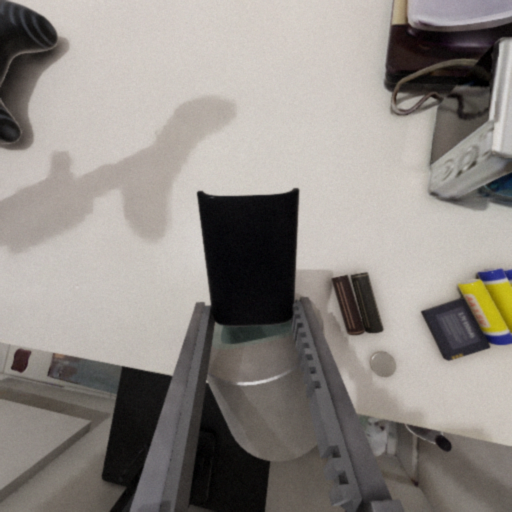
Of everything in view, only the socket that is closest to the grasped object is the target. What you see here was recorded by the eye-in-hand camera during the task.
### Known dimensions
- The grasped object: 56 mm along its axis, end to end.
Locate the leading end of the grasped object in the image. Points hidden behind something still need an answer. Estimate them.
(253,316)
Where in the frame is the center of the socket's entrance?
(257,323)
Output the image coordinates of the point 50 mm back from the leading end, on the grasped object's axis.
(249,205)
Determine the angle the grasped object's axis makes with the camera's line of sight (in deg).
53 degrees
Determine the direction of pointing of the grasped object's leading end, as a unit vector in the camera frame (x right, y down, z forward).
[0.03, 0.94, 0.34]
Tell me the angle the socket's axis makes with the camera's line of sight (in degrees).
52 degrees
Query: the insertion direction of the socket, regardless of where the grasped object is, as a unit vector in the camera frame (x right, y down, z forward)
[0.24, 0.91, 0.33]
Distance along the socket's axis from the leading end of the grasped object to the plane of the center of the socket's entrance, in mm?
10.7 mm
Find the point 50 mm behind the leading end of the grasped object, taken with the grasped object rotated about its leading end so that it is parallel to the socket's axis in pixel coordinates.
(220,209)
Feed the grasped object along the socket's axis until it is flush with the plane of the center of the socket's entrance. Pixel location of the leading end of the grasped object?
(258,335)
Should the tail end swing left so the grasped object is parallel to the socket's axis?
yes
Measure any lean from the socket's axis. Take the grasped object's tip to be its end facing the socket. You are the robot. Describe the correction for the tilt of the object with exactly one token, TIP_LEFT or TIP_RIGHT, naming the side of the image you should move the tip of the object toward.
TIP_RIGHT
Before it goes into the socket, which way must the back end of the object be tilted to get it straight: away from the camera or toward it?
The back end must be tilted 2° away from the camera.
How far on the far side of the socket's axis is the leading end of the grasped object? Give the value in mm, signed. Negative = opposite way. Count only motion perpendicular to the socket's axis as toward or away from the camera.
-8.5
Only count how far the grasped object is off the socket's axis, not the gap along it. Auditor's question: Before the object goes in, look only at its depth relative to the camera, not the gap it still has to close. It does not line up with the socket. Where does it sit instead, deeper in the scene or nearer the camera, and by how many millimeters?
Nearer the camera, 8.5 mm
